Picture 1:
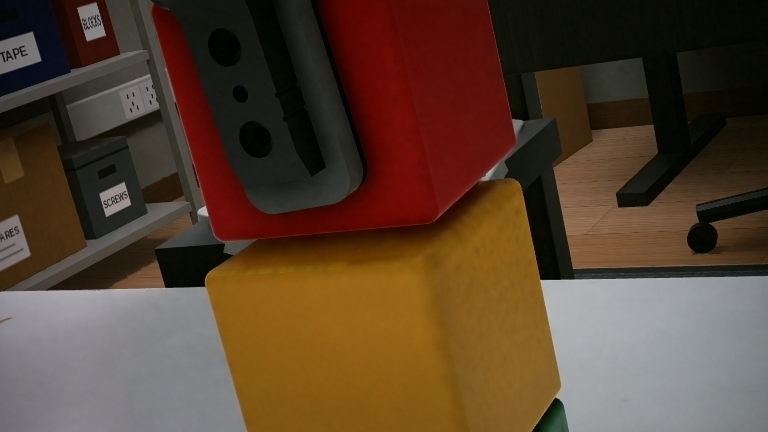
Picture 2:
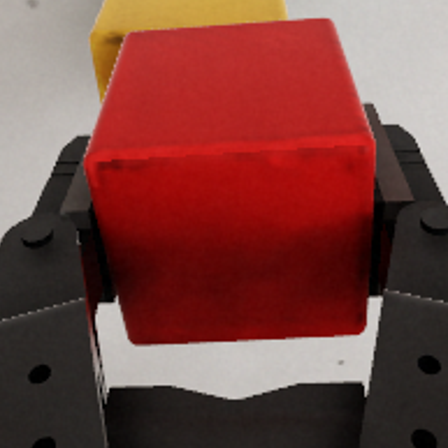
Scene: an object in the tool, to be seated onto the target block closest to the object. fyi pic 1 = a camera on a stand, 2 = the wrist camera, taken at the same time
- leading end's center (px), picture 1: [372, 195]
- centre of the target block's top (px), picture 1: [365, 222]
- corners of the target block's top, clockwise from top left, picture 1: [198, 274], [321, 192], [520, 174], [423, 261]
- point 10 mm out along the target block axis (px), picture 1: [353, 172]
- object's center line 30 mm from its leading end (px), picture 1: [336, 48]
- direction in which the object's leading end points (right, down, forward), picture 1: [0.23, 0.94, 0.26]
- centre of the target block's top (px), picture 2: [196, 115]
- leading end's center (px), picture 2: [236, 108]
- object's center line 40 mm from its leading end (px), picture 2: [237, 230]
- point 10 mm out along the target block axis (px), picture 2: [194, 140]
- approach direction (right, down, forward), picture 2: [0.00, -0.51, 0.86]
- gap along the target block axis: 2.2 mm
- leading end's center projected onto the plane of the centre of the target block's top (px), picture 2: [236, 103]
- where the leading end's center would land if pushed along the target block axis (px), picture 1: [374, 206]
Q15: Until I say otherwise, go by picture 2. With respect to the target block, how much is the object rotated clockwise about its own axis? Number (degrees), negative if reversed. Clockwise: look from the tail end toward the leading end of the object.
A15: -2
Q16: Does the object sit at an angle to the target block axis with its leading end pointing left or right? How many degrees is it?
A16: 0°
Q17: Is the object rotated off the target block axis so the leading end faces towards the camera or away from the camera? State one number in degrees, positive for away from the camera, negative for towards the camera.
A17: 0
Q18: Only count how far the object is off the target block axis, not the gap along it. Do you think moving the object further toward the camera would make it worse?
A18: Yes
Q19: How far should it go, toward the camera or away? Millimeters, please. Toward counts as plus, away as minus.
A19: -3.9 mm
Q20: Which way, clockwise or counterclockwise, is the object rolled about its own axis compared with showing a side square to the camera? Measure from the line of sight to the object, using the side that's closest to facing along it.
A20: counterclockwise
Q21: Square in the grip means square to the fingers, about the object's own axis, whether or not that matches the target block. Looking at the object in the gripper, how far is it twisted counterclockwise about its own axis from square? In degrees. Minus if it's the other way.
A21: 2
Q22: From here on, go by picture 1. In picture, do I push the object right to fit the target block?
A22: No
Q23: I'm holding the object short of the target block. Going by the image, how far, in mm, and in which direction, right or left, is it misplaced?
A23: 2.5 mm, right
